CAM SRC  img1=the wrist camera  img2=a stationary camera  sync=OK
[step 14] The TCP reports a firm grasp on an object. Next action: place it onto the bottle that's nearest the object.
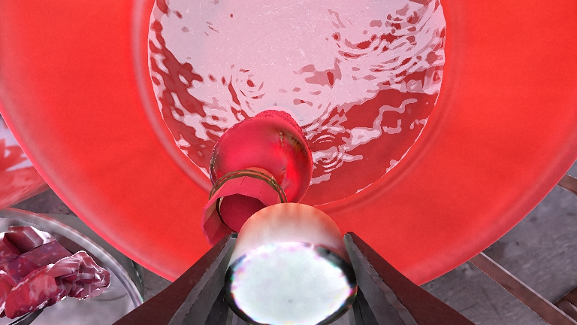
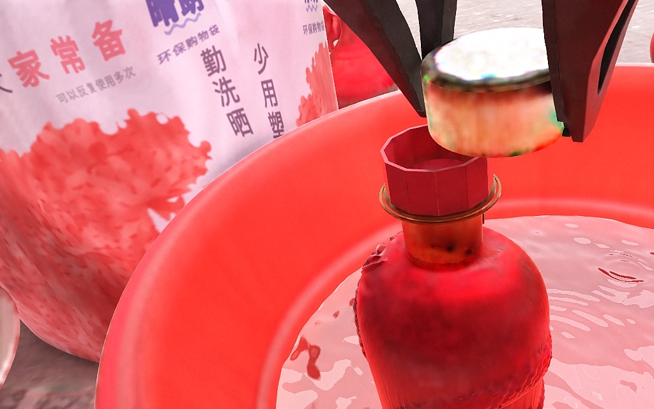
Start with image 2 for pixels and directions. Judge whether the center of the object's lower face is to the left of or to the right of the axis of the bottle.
Right
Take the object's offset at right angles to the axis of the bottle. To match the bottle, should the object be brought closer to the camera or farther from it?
Farther
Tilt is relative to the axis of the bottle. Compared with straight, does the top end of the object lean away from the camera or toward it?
toward
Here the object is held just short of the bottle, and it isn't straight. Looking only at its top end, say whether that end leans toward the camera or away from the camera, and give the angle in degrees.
Toward the camera, 5°
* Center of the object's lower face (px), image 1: [289, 245]
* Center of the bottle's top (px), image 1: [240, 227]
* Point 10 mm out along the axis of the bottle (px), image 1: [235, 241]
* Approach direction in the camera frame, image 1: [0.03, -0.33, 0.94]
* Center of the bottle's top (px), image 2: [434, 145]
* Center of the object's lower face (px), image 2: [498, 120]
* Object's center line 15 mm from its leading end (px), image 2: [497, 78]
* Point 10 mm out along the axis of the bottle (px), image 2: [432, 119]
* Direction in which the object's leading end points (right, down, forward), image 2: [0.21, 0.79, 0.57]
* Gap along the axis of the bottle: 12.5 mm
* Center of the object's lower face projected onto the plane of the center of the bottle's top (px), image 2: [499, 155]
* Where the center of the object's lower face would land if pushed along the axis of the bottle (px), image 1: [290, 228]
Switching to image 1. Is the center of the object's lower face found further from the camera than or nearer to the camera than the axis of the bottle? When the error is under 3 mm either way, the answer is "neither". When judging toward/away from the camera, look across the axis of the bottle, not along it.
Nearer
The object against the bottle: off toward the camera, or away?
toward the camera
